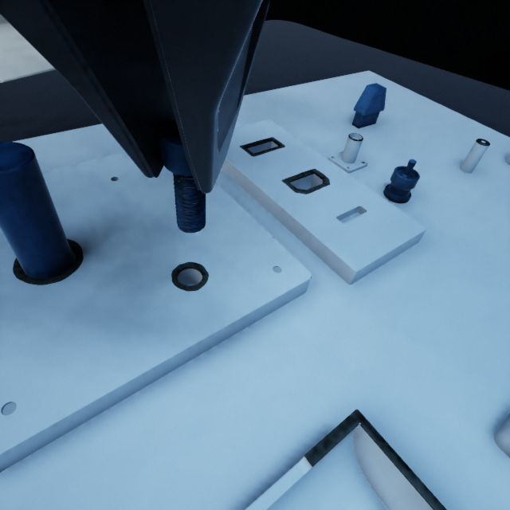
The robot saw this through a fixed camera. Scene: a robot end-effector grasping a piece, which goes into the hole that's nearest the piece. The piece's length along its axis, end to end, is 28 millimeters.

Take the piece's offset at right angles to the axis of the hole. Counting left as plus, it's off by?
-0.9 mm

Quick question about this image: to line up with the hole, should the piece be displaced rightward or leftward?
It should be displaced leftward.

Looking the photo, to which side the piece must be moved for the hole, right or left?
Left

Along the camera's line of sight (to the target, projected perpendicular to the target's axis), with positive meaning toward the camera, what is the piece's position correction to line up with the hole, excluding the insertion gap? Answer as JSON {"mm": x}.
{"mm": -6.5}

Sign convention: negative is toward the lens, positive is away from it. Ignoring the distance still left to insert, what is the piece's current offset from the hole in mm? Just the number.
-6.5

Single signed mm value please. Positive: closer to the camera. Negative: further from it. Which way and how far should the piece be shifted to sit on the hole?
-6.5
